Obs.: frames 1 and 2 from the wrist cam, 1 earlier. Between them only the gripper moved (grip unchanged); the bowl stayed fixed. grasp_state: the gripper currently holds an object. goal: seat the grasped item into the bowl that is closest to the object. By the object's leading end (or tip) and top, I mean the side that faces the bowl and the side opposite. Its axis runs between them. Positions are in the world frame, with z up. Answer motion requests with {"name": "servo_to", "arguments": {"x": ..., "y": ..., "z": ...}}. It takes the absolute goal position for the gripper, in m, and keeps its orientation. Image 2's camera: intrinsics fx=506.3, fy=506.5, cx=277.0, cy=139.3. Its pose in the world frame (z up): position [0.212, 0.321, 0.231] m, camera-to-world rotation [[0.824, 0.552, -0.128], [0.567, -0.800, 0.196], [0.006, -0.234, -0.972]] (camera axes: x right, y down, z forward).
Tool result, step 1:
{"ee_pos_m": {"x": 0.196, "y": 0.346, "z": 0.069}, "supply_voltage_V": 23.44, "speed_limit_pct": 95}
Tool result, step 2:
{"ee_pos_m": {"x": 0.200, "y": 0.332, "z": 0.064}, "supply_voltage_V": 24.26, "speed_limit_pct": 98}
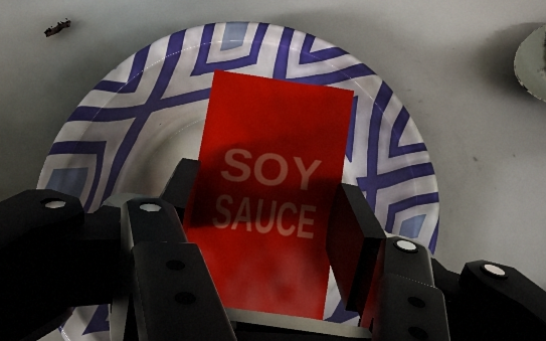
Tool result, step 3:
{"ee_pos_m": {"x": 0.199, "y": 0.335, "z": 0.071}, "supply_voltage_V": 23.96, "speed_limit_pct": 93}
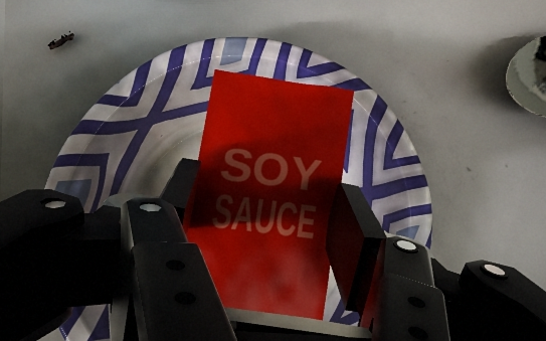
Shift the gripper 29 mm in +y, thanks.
{"name": "servo_to", "arguments": {"x": 0.199, "y": 0.364, "z": 0.071}}
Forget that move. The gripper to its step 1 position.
{"name": "servo_to", "arguments": {"x": 0.196, "y": 0.346, "z": 0.069}}
